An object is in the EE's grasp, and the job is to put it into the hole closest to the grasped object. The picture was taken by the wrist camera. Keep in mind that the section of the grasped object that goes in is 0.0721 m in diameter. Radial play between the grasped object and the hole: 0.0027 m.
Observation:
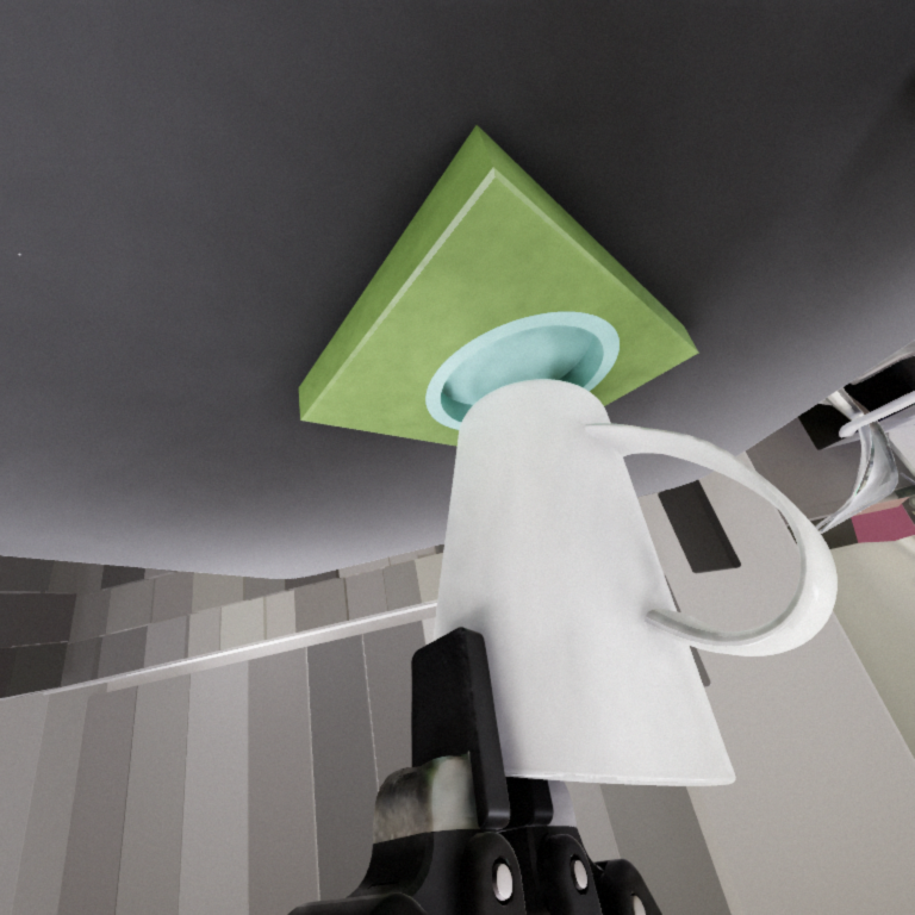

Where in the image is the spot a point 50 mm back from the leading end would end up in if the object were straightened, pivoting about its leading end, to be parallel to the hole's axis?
[562, 531]

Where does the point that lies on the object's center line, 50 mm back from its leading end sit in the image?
[540, 524]

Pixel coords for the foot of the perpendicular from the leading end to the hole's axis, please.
[531, 418]

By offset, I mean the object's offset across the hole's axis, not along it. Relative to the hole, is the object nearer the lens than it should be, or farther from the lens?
Farther

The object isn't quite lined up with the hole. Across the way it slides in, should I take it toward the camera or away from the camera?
toward

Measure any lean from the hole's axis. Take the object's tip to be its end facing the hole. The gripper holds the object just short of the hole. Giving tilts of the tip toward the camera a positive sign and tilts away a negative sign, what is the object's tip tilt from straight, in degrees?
-18°

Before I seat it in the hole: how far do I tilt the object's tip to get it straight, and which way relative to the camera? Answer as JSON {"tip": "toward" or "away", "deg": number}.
{"tip": "toward", "deg": 18}

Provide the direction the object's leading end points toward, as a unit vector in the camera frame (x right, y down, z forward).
[0.04, -0.80, 0.60]

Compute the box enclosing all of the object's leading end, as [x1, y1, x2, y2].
[460, 377, 604, 471]

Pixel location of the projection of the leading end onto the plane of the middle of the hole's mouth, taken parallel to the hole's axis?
[520, 399]

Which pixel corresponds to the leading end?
[530, 431]

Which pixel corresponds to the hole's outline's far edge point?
[530, 417]

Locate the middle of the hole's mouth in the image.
[520, 384]
